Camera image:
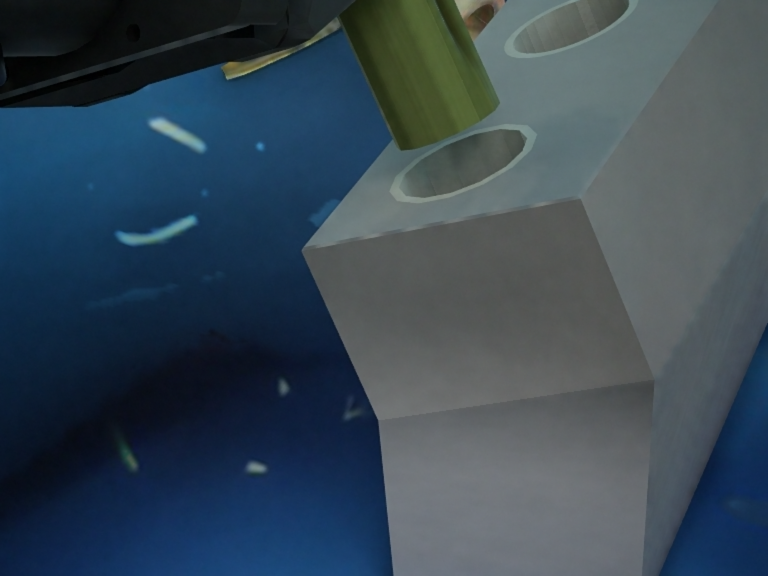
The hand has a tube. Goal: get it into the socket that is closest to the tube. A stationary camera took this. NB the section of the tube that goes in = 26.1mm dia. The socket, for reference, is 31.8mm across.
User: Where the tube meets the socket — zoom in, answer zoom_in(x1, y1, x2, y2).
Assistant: zoom_in(320, 0, 590, 270)
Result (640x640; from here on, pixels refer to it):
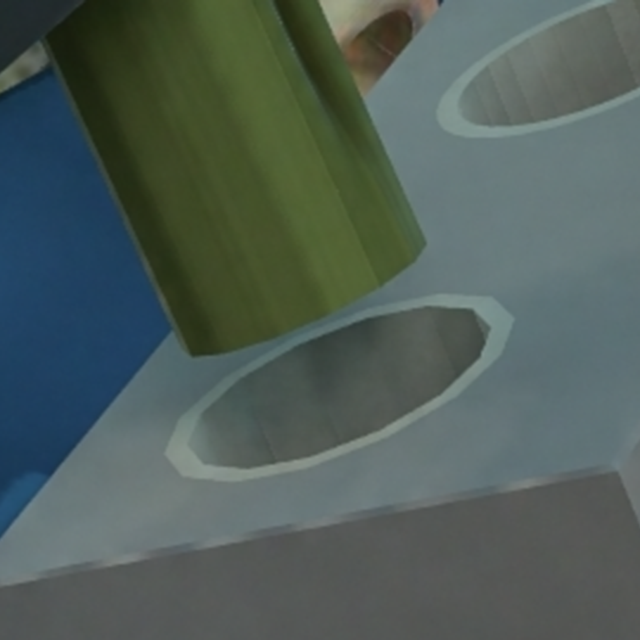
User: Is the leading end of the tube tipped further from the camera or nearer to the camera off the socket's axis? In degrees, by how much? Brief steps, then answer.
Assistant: If it were straight, the tube would be seen about 71° from end-on
It's seen about 78° from end-on
Its rear end leans 78 - 71 = 7° further from the camera, so its leading end points nearer to the camera
Final answer: Nearer, 7 degrees
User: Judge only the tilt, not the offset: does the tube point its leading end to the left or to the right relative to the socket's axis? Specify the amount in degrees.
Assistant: Right, 1 degree
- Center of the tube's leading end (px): (304, 296)
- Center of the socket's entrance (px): (338, 386)
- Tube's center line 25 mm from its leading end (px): (198, 64)
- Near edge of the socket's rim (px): (361, 438)
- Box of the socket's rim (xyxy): [189, 305, 488, 468]
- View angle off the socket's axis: 70 degrees
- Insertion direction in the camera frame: [0.38, 0.85, 0.37]
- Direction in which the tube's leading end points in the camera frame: [0.41, 0.88, 0.24]
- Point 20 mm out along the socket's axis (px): (262, 206)
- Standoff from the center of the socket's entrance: 9.8 mm
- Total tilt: 8 degrees
